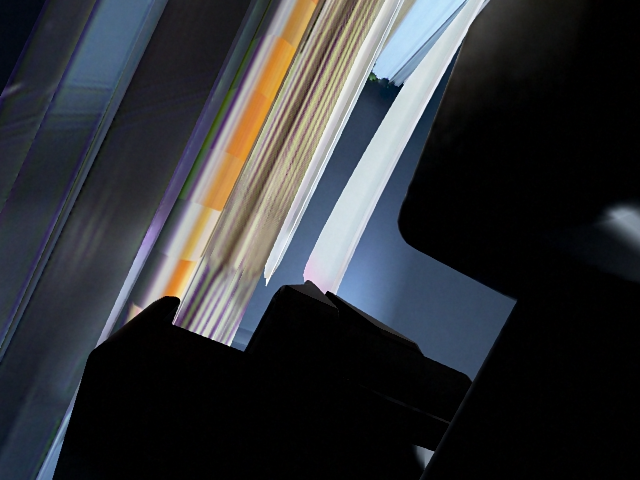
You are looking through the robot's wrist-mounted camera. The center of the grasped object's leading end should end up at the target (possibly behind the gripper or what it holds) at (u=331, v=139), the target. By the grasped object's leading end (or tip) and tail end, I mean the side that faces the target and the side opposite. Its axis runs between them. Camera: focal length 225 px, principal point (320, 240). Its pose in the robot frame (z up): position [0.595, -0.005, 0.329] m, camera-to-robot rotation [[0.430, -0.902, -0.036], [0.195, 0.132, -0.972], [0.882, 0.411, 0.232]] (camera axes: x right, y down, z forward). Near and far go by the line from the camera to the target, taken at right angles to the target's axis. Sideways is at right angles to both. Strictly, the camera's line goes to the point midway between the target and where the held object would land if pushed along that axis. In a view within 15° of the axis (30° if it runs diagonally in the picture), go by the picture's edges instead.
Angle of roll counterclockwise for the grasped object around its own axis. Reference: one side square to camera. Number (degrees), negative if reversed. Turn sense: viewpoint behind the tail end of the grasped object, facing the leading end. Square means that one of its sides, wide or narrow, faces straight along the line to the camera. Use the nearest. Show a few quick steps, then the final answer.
Across its leading end, its midline runs from (306, 278) to (420, 56)
Square to the camera, that would run from (306, 267) to (438, 37)
So it's rolled about 14° clockwise
Answer: -14
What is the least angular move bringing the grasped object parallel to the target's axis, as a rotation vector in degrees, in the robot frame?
[4, 1, 0]
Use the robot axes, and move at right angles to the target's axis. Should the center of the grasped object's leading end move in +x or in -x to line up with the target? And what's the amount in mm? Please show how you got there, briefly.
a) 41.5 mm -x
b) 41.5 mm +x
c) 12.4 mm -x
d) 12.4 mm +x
Move down in the image ≈ -9.5 mm, along [-0.94, -0.33, 0.00]
Move away from the camera ≈ 10.4 mm, along [0.33, -0.94, 0.00]
x: -9.5 × -0.94 + 10.4 × 0.33 = 12.4 mm
Answer: d
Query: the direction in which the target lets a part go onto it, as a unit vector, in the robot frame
[0.00, 0.00, -1.00]
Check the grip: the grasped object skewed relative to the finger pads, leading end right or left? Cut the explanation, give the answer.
left
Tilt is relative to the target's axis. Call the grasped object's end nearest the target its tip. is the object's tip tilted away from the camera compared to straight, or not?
yes
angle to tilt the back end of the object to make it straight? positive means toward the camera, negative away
-4°
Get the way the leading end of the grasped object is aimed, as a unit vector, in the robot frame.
[0.02, -0.07, -1.00]
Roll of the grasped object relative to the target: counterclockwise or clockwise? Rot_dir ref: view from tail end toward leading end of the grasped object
counterclockwise
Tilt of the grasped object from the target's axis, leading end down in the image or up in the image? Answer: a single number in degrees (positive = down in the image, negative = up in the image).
0
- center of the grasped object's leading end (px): (360, 172)
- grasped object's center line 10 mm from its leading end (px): (372, 179)
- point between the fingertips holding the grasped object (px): (311, 292)
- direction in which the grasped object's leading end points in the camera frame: [-0.88, -0.44, -0.17]
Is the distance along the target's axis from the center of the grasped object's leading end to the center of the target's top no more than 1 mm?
no
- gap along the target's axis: 28.1 mm
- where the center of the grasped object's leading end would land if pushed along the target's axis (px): (326, 153)
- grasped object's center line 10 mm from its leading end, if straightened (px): (372, 179)
